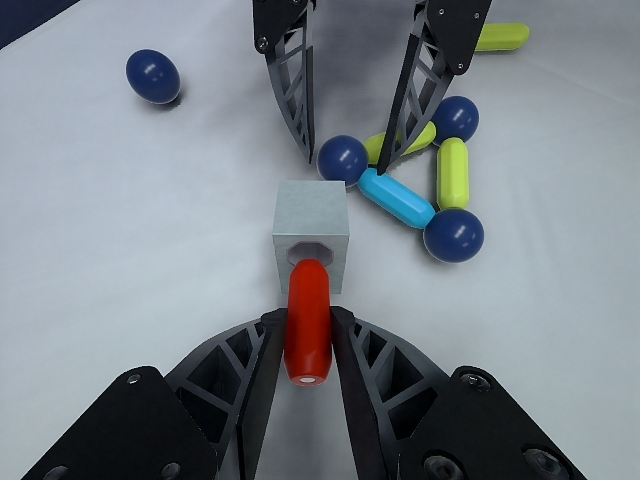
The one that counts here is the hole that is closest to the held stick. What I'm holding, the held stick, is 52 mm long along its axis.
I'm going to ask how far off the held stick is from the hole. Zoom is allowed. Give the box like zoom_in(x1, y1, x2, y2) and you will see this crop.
zoom_in(220, 190, 410, 380)
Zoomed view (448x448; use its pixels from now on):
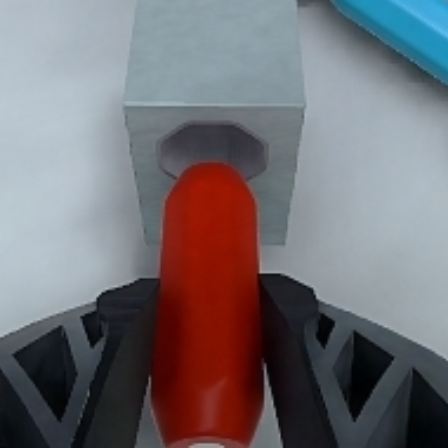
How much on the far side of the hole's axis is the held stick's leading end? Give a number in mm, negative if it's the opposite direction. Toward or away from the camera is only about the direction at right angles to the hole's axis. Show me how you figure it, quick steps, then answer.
Leading end at [210, 180], hole at [212, 156]
Gap along the axis ≈ 1.9 mm
Pushed straight in, it lands at [211, 172]
Its miss has a component of 16.2 px further from the camera
Scale that way ≈ 2.9 px/mm
Offset = 16.2 / 2.9 = 5.6 mm
So: 5.6
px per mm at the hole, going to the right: 5.0
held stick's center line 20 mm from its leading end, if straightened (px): [208, 268]
